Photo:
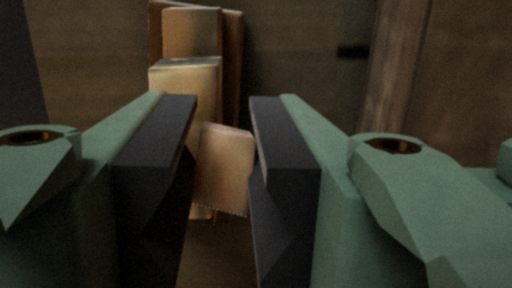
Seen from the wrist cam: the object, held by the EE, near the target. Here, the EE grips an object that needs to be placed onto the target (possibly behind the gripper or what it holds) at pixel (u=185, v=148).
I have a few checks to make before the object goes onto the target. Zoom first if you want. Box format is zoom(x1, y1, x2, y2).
zoom(50, 0, 320, 270)
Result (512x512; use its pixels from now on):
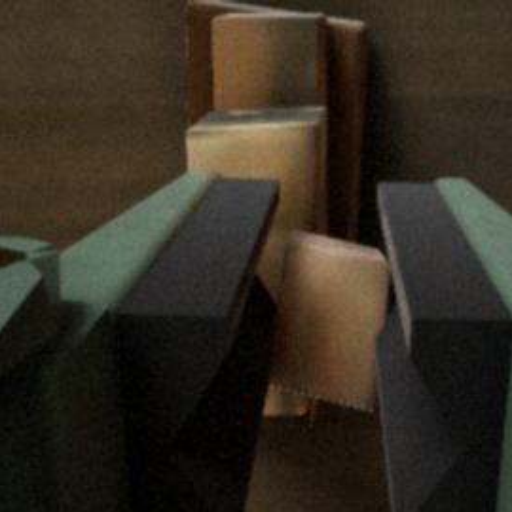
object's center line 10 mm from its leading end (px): (329, 322)
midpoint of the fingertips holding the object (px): (327, 262)
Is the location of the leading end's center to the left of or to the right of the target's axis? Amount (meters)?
right, 0.0113 m
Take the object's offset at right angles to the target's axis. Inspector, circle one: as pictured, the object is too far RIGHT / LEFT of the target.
Right
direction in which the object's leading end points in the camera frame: [-0.07, -0.15, 0.99]
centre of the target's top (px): (256, 282)
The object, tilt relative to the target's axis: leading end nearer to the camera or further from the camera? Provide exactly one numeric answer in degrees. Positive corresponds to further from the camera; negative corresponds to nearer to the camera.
14
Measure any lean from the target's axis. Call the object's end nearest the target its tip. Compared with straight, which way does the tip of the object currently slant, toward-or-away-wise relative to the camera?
Away from the camera
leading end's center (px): (330, 308)
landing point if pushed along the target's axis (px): (332, 296)
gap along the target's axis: 0.0043 m
